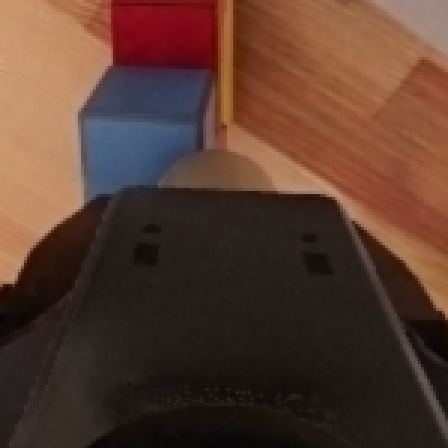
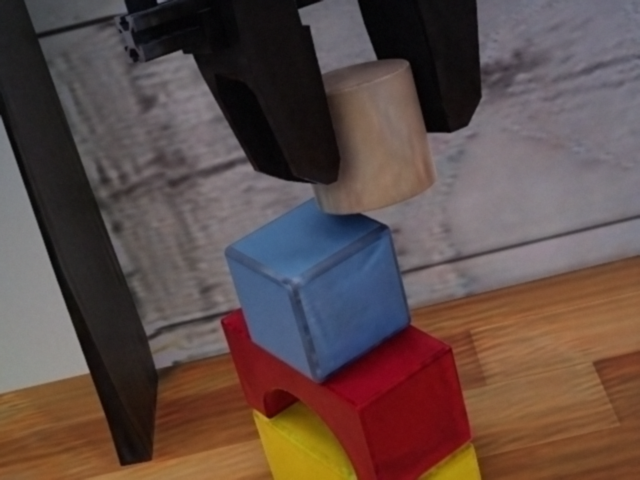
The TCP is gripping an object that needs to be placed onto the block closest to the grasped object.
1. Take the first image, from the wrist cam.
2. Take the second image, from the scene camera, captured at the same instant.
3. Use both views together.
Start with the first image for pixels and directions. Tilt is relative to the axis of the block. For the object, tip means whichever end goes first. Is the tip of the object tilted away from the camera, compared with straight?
Yes
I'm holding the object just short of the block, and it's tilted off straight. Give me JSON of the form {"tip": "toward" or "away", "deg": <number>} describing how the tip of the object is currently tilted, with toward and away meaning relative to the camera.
{"tip": "away", "deg": 13}
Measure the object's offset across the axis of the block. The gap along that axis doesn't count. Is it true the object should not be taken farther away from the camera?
Yes
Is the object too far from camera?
Yes
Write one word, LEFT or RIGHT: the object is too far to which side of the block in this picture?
RIGHT
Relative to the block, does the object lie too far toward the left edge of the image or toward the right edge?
It lies too far toward the right edge.
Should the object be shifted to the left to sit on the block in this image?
Yes
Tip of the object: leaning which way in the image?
Left
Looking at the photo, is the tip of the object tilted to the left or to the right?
To the left.
